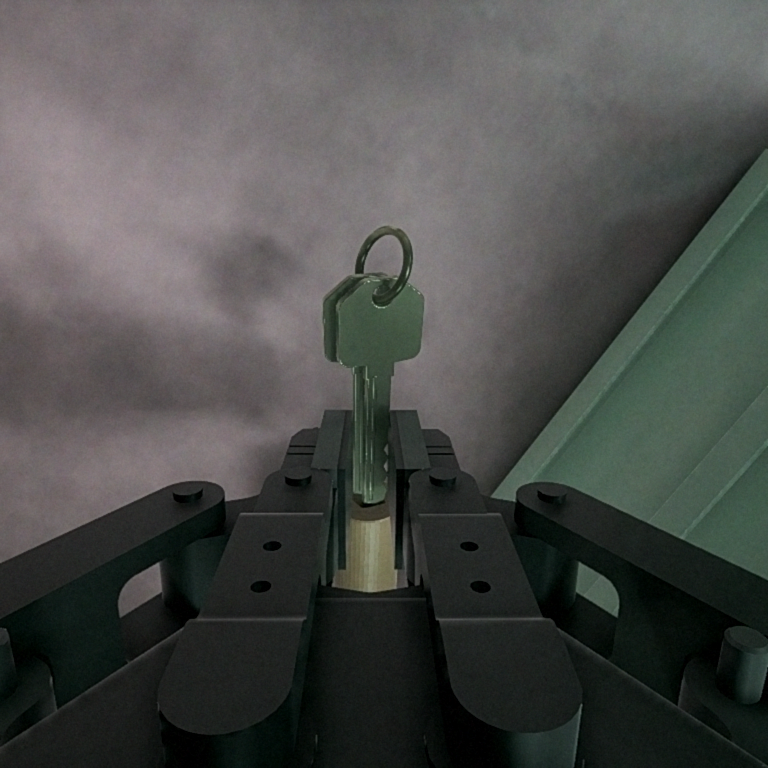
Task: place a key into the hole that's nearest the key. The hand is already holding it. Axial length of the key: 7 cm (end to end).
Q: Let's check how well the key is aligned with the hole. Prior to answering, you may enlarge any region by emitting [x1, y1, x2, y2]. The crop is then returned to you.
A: [280, 380, 470, 570]
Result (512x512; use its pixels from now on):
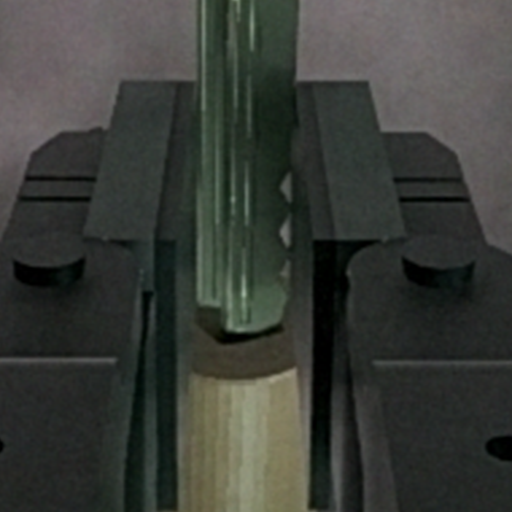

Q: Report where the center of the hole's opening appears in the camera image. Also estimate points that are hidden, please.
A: x=235, y=320

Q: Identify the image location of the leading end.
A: x=238, y=316

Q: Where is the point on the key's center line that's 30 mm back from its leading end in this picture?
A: x=244, y=45

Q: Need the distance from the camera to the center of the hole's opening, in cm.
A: 18.3 cm

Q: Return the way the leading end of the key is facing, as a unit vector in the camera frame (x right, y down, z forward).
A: [-0.03, 0.88, 0.47]

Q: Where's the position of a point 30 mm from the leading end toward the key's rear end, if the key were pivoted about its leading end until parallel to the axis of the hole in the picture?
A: x=249, y=43

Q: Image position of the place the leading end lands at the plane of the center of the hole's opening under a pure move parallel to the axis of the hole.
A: x=236, y=373

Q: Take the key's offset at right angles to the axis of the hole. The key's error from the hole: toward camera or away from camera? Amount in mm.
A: Toward camera, 8.4 mm.
